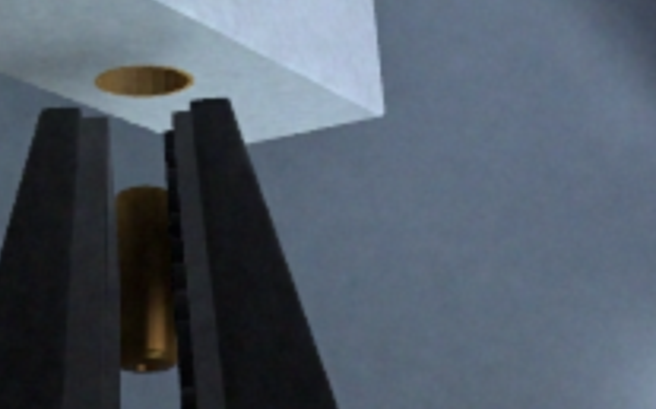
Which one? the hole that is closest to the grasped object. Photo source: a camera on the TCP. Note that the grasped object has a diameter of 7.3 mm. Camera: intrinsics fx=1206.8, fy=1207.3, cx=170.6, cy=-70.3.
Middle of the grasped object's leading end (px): (144, 193)
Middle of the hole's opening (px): (144, 81)
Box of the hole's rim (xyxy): [99, 66, 188, 95]
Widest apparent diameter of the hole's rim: 89 px
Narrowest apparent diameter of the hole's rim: 29 px
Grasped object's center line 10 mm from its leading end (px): (145, 279)
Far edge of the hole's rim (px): (144, 95)
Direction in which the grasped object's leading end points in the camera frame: [-0.02, -0.85, 0.53]
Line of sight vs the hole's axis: 71.4°
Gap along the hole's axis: 15.0 mm
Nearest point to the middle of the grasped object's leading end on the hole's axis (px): (145, 201)
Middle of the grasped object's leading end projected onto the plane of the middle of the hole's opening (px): (143, 71)
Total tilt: 6.0°
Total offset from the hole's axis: 4.1 mm
